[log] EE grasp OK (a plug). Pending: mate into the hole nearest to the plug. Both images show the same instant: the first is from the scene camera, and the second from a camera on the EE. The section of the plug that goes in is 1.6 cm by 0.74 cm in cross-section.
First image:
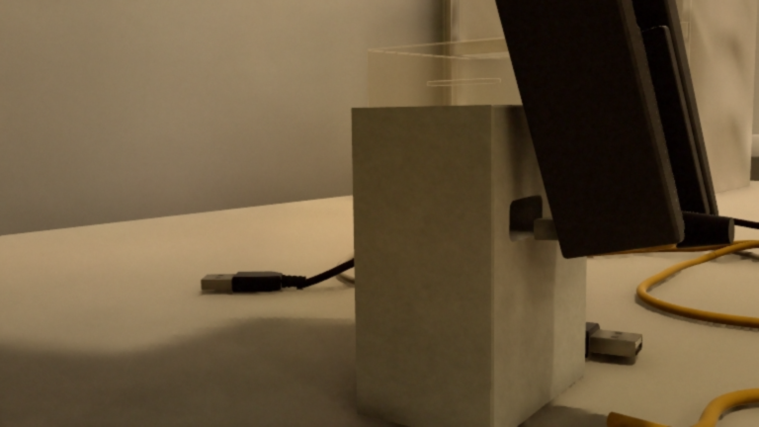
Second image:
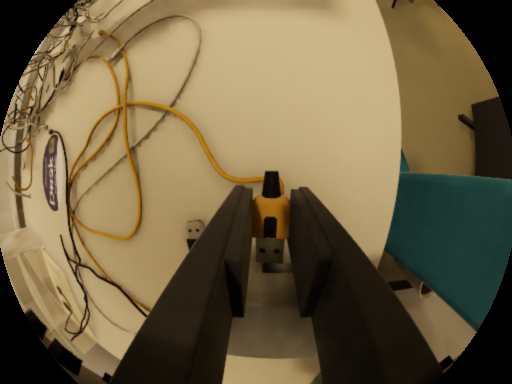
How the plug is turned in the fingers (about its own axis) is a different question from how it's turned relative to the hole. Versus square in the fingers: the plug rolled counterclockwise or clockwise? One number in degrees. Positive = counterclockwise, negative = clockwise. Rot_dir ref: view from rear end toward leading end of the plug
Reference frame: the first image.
-6
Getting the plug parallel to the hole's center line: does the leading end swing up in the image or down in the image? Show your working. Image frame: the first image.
Leading end at (545, 227)
30 mm back along its center line: (683, 229)
If it were straight, that would be at (684, 236)
The difference has a component of 7.0 px up in the image
At about 4.96 px/mm, that's 7.0 / 4.96 = 1.4 mm
Its rear end leans asin(1.4 / 30) = 3° that way, so its leading end points down in the image
=> up
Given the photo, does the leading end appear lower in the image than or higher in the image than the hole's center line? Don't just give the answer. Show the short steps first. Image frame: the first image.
Leading end at (545, 227), hole at (526, 217)
Gap along the axis ≈ 2.2 mm
Pushed straight in, it lands at (535, 226)
Its miss has a component of 8.5 px down in the image
Scale that way ≈ 4.51 px/mm
Offset = 8.5 / 4.51 = 1.9 mm
=> lower
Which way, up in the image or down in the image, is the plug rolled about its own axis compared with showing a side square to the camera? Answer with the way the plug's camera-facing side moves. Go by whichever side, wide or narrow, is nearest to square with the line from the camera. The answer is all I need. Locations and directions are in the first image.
down
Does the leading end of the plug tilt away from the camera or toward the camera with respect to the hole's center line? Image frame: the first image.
away
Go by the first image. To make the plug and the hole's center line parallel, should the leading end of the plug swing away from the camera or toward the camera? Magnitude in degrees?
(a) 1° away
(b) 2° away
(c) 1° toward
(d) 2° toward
d
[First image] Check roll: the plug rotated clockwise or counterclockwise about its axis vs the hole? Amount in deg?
clockwise, 2°
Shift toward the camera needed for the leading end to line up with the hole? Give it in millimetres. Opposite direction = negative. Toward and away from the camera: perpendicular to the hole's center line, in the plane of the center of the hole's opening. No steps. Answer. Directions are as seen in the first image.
5.6
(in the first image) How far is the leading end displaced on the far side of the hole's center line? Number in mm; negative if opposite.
5.6
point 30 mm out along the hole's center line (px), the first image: (667, 226)
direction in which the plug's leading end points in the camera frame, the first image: [-0.81, -0.01, 0.59]
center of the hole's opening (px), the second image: (281, 267)
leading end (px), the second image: (269, 260)
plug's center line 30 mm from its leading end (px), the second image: (271, 194)
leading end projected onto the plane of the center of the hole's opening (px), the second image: (269, 264)
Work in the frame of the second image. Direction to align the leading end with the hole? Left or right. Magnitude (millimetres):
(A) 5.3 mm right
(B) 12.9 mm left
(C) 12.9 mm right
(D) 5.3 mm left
A
